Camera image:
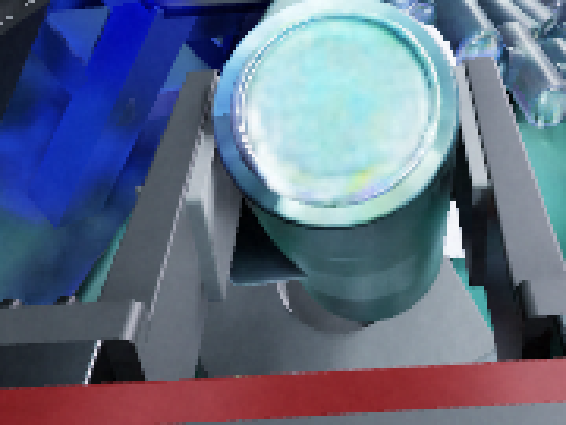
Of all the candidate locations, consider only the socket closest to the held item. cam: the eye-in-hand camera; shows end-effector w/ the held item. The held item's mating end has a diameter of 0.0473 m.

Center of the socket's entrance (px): (341, 261)
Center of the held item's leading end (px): (368, 240)
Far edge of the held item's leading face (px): (345, 170)
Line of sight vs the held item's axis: 14 deg
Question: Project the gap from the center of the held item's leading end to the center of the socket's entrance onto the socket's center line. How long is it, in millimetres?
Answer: Unclear at this size: about 32 to 63 mm. A closer look would help.
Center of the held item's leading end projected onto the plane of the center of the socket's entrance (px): (377, 278)
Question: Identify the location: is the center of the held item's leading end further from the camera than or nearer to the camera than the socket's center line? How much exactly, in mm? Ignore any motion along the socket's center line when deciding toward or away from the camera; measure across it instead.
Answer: 10 mm nearer
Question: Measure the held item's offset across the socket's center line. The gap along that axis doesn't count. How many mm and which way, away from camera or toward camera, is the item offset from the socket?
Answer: 10 mm toward the camera.
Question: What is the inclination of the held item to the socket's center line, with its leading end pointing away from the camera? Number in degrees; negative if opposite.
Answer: +3
